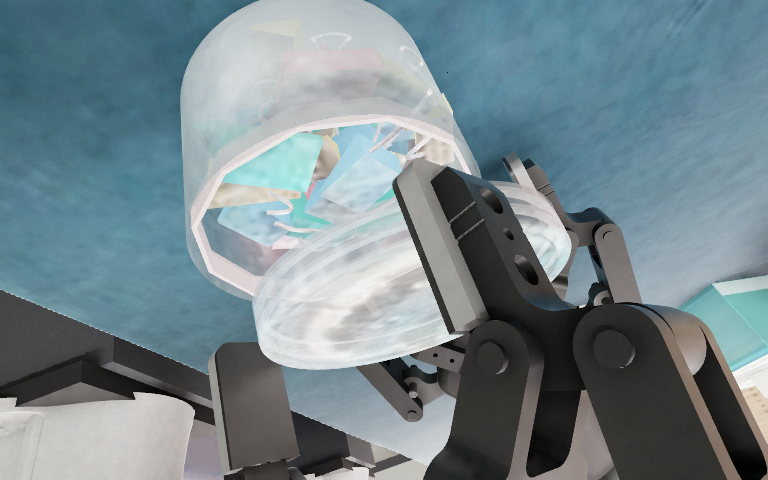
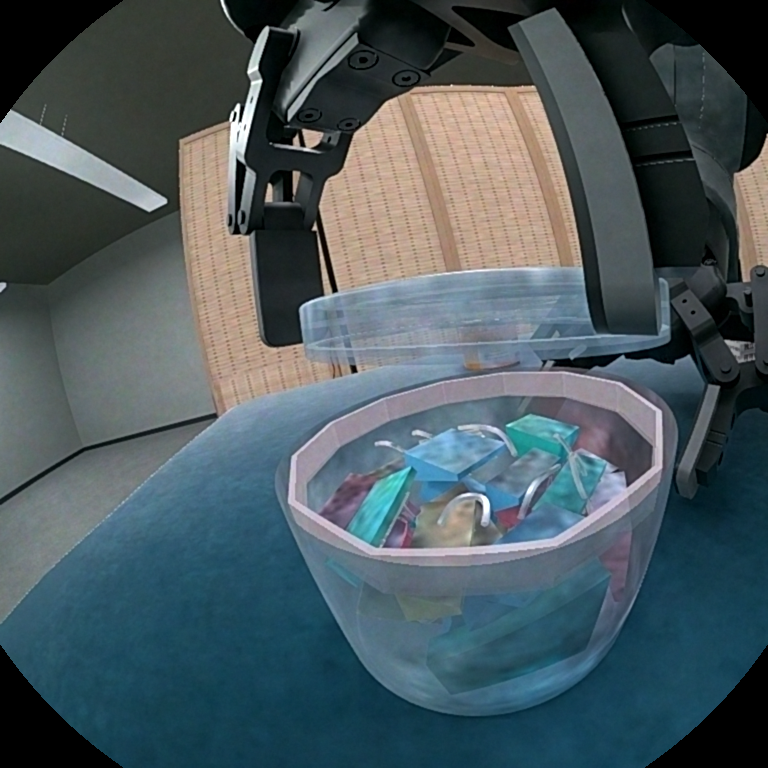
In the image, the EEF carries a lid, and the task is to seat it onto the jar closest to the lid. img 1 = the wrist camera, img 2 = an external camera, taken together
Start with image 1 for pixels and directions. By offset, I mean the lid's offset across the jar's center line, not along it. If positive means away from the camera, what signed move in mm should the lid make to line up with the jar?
-11.4 mm
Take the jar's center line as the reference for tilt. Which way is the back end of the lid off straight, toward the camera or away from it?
Away from the camera, by 6°.
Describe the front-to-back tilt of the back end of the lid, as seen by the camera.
Leaning away from the camera
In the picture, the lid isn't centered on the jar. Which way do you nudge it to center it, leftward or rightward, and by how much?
Leftward, 16.2 mm
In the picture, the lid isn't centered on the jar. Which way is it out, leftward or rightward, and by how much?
Rightward, 16.2 mm
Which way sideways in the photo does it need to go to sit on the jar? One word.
left
